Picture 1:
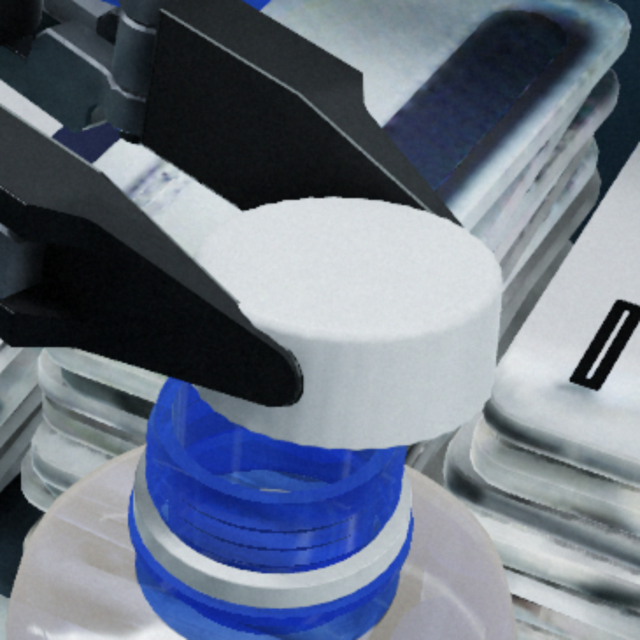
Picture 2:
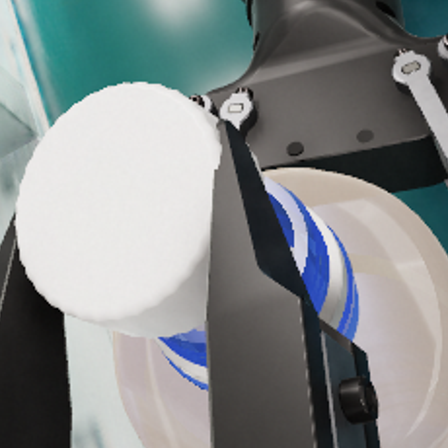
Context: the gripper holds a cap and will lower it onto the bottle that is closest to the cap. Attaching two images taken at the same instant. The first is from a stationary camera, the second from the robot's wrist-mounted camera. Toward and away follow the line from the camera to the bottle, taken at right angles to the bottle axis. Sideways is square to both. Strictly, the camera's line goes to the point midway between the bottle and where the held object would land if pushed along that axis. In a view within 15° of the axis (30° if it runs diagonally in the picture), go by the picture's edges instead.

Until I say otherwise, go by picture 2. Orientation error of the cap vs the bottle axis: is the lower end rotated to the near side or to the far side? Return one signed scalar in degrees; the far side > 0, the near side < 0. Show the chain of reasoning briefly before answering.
If it were straight, the cap would be seen about 36° from end-on
It's seen about 34° from end-on
Its top leans 36 - 34 = 2° to the near side, so its lower end points to the far side
Final answer: 2

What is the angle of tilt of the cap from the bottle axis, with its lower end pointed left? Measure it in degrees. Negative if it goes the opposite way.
-12

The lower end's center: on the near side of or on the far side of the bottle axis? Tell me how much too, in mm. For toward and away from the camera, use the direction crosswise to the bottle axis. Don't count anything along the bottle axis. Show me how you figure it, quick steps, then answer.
Picture 2: lower end at (161, 222), bottle at (213, 252)
Picture 1: lower end at (340, 372), bottle at (278, 415)
Let g be the gap along the axis, d the offset away from picture 2's camera, and s the offset to the right in picture 2
s ≈ -3.0 mm
In picture 2 it looks 8.8 mm out along the axis: 0.53 g + 0.85 d + 0.02 s = 8.8
In picture 1 it looks 5.8 mm out along the axis: 0.74 g - 0.08 d - 0.67 s = 5.8
Solving: g = 5.9 mm, d = 6.8 mm
Final answer: 6.8 mm to the far side

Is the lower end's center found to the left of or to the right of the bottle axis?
left
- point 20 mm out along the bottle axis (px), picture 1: (288, 288)
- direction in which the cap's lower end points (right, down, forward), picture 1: [-0.04, 0.86, 0.51]
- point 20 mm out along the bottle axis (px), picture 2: (163, 194)
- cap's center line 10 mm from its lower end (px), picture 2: (127, 205)
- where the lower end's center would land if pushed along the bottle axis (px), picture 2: (175, 237)
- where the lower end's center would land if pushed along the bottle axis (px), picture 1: (337, 408)

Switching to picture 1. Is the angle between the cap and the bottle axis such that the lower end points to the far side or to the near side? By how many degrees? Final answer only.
12° to the near side

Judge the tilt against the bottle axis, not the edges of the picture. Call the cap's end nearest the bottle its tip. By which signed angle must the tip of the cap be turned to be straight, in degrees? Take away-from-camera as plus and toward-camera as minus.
+12°
